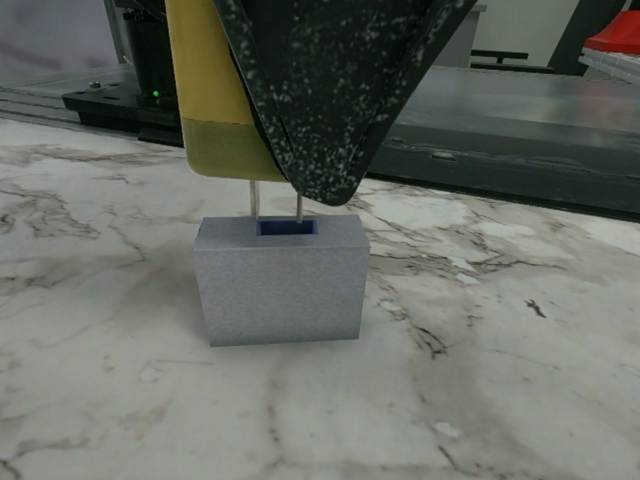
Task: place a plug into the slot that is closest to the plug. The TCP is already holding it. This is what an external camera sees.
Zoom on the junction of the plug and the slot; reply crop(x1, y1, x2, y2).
crop(220, 140, 350, 270)
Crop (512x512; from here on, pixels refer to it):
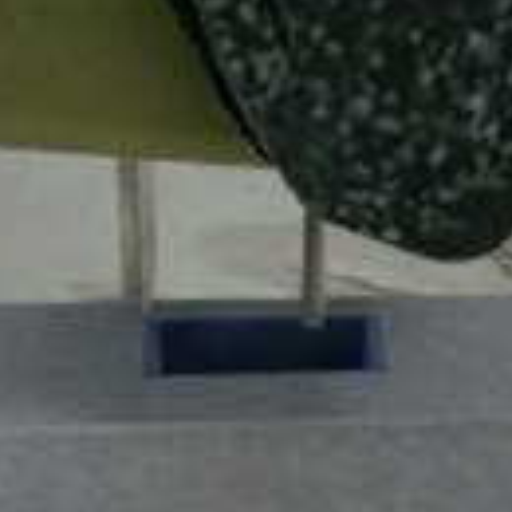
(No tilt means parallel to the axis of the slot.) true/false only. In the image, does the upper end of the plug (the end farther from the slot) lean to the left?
false
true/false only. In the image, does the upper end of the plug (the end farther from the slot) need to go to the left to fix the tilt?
true
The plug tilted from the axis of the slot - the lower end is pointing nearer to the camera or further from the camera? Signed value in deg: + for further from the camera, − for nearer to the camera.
-1
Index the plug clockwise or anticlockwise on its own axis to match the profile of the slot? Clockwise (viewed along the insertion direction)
anticlockwise
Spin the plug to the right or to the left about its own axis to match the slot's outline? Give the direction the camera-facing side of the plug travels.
right
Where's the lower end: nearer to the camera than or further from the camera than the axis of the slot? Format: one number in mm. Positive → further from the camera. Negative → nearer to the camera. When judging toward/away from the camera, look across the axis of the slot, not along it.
+2.3
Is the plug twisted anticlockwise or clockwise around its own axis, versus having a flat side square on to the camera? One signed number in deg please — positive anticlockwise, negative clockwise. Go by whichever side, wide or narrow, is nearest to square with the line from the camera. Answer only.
-8
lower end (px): [227, 311]
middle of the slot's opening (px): [263, 345]
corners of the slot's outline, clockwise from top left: [159, 321], [365, 317], [373, 369], [154, 375]
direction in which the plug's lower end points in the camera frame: [-0.07, 0.85, 0.53]
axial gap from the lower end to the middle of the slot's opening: 1.6 mm
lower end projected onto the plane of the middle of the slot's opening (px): [227, 329]
